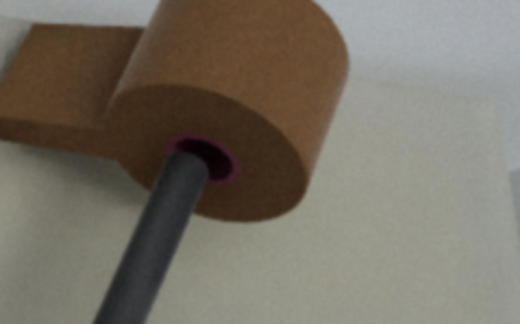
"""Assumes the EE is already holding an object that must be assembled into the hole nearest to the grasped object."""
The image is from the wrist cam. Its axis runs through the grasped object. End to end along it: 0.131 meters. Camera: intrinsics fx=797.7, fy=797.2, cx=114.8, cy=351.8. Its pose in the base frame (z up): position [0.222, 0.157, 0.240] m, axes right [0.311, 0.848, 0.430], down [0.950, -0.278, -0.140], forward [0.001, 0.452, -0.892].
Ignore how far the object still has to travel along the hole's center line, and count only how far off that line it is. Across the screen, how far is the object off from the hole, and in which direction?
2.7 mm to the left
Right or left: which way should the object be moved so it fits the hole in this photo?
right
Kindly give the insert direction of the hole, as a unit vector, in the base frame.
[-0.71, 0.70, 0.00]
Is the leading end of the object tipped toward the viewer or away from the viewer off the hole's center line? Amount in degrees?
2° toward
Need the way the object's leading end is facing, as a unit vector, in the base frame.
[-0.72, 0.69, 0.04]
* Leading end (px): (188, 162)
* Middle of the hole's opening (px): (202, 160)
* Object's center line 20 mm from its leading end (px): (158, 232)
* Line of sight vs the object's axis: 60°
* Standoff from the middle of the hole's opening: 1.9 mm
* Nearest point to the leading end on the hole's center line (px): (199, 166)
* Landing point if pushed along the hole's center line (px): (191, 156)
